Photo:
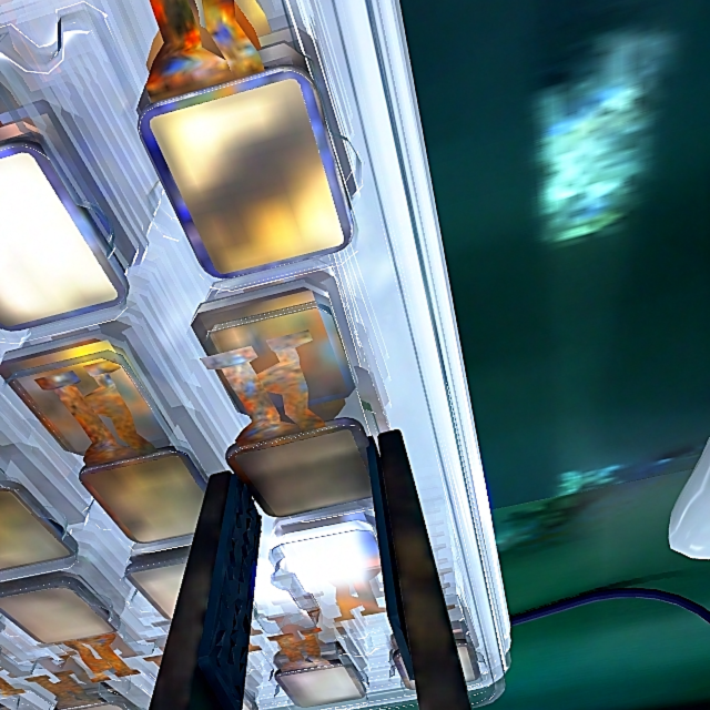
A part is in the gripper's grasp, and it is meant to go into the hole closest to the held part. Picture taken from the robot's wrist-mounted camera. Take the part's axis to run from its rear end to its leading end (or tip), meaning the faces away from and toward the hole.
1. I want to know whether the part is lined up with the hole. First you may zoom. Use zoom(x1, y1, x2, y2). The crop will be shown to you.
zoom(80, 140, 480, 540)
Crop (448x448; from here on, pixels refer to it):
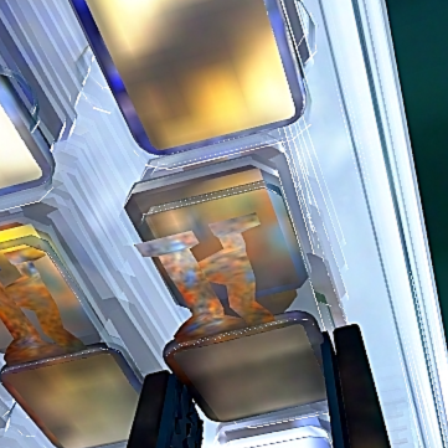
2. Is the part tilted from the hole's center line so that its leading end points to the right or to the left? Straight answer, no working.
Left
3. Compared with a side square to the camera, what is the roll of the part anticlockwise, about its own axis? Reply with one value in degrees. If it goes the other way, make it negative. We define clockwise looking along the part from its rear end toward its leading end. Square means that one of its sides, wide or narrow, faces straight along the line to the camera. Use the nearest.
13
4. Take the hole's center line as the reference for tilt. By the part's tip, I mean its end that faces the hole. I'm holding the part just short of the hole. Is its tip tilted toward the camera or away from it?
Toward the camera.
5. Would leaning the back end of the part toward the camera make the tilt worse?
No
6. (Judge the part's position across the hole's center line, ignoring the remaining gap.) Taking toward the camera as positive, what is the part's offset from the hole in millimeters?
-4.9 mm
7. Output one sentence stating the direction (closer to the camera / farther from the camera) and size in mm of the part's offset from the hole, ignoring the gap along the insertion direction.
The part is 4.9 mm farther from the camera.
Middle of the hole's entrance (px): (256, 325)
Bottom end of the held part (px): (256, 366)
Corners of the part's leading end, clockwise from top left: (155, 341), (311, 304), (342, 388), (212, 417)
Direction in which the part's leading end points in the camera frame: [-0.13, -0.74, 0.66]
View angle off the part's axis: 59°
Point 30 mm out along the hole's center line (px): (256, 433)
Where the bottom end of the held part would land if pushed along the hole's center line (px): (256, 339)
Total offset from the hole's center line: 0.0049 m
